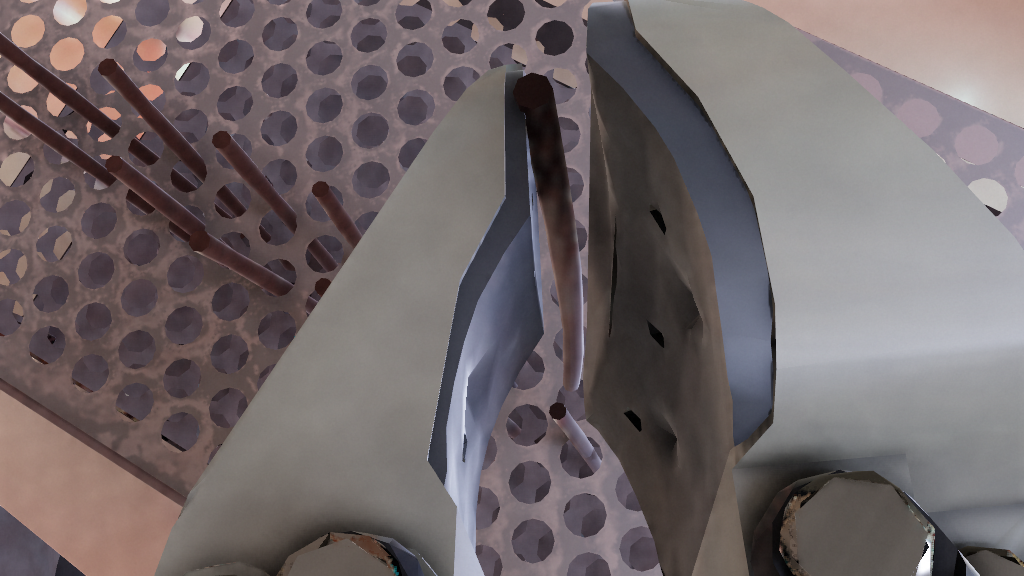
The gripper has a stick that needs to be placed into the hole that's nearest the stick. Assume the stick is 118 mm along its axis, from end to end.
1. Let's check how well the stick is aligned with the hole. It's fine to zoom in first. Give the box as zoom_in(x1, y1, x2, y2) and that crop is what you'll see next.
zoom_in(510, 330, 610, 430)
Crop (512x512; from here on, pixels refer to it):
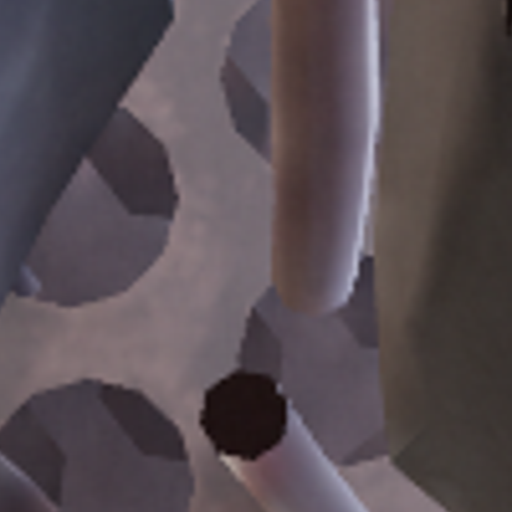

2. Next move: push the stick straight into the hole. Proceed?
No. Swing the stick's upper end 4° to the left, pivoting on its bottom. Then push it straight in.

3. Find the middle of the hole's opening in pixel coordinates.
(345, 357)

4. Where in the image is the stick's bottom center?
(314, 275)

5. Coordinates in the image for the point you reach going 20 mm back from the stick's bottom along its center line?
(298, 151)

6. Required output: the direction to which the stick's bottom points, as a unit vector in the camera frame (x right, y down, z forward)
[0.07, 0.27, 0.96]

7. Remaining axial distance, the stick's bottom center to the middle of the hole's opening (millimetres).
Can't tell exactly when looking along the axis: about 4 to 27 mm. A side view would help.

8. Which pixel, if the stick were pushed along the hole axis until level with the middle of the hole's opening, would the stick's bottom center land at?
(361, 365)
